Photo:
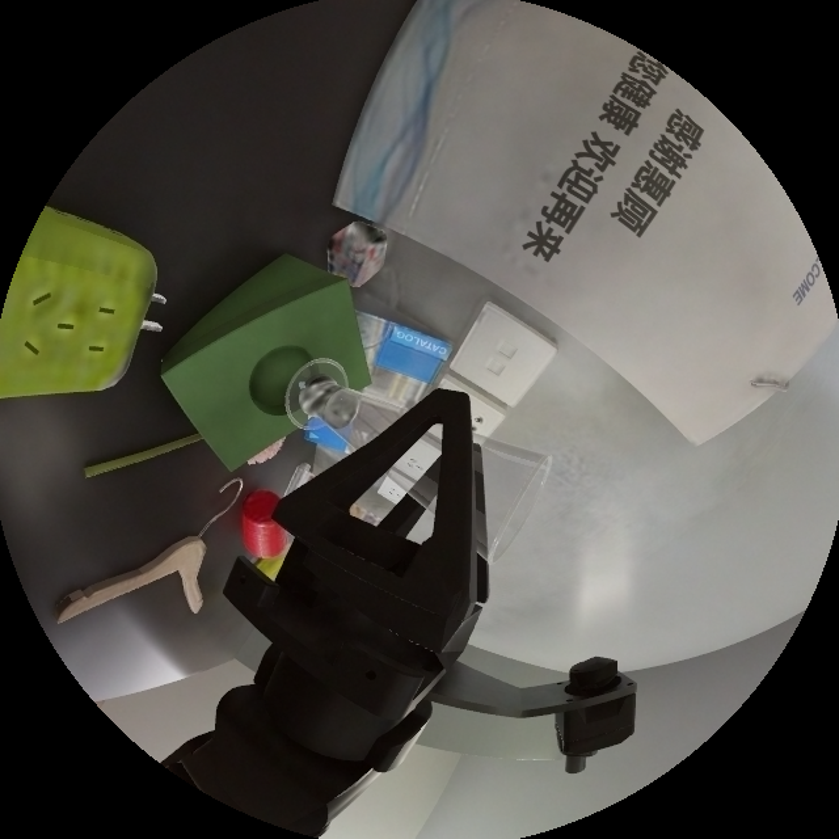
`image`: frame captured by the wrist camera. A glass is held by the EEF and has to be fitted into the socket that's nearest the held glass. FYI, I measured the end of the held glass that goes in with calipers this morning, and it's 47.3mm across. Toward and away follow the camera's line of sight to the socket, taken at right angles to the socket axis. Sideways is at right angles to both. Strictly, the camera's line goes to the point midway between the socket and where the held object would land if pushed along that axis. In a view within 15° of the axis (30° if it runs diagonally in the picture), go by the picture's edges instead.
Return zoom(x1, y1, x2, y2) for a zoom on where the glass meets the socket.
zoom(200, 300, 620, 720)
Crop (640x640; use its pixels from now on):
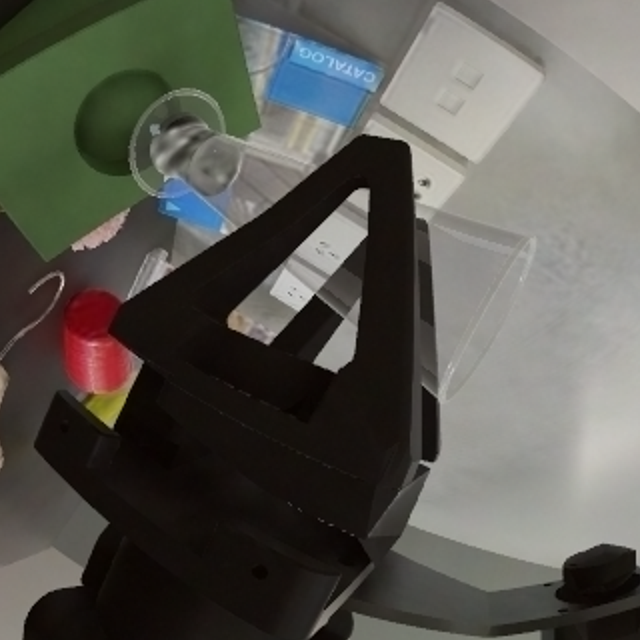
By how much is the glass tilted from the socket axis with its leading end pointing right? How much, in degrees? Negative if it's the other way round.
-9
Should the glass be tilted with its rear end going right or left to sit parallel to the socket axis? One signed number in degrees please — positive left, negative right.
+9
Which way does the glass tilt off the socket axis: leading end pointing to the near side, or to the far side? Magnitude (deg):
far side, 2°
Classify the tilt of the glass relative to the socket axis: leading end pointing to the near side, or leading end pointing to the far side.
far side
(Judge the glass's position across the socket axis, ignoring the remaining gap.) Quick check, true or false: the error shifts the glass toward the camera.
False
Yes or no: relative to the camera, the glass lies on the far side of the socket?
Yes
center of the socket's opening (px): (129, 124)
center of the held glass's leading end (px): (179, 144)
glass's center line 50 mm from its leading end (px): (256, 190)
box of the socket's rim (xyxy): [74, 69, 181, 176]
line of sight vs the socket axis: 31°
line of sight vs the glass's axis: 37°
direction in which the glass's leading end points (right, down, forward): [-0.75, -0.36, 0.55]
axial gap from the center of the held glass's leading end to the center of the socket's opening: 17.9 mm
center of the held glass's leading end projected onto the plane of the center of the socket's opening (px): (162, 126)
